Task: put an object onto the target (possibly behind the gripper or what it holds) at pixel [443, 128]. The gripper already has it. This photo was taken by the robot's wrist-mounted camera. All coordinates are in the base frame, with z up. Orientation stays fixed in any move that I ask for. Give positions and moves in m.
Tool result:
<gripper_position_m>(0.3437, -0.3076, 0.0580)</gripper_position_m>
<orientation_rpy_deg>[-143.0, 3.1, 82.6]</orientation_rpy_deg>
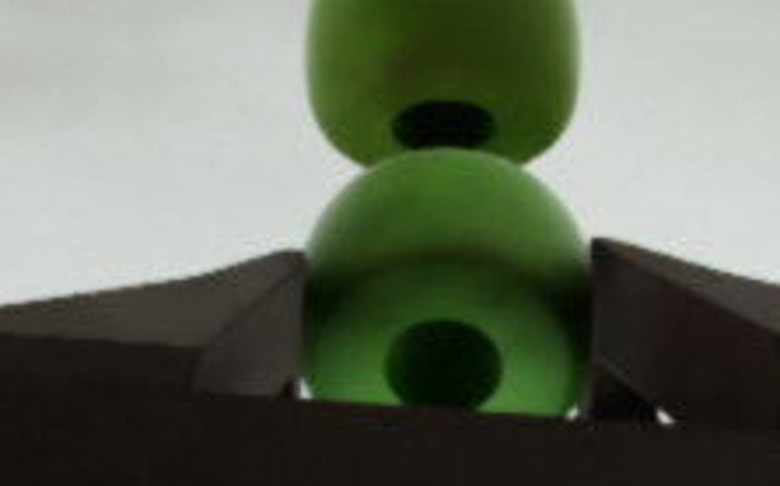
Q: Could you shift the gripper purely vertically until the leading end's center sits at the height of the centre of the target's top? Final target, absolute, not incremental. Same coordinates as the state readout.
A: (0.3437, -0.3076, 0.0436)

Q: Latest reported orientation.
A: [-143.0, 3.1, 82.6]

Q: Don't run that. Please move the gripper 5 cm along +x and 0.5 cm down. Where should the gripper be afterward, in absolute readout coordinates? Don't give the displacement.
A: (0.3937, -0.3076, 0.0530)
